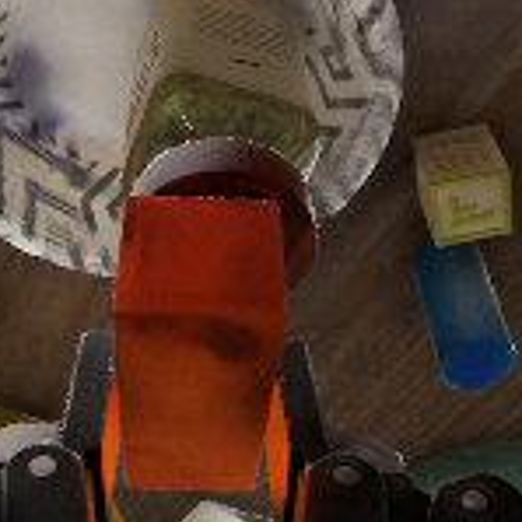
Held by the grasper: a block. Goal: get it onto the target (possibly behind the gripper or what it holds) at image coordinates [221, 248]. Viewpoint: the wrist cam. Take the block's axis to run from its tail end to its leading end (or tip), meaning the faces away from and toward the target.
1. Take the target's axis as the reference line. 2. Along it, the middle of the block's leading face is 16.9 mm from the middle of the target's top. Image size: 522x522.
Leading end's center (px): (196, 301)
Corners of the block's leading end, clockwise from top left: (125, 192), (279, 198), (252, 385), (132, 381)
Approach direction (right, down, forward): [0.00, -0.69, 0.72]
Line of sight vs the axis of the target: 40°
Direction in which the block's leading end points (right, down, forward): [0.01, -0.75, 0.66]
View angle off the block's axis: 49°

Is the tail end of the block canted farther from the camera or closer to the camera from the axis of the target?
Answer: Farther

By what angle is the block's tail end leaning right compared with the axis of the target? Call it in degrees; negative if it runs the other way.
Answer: -1

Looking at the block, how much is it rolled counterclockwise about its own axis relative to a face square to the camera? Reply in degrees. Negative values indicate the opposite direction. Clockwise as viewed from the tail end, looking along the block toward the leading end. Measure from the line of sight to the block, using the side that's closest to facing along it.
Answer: -1

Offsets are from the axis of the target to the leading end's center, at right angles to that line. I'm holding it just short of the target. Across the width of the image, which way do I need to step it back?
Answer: To the right.

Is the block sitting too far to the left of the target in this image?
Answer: Yes
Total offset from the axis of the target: 5.5 mm
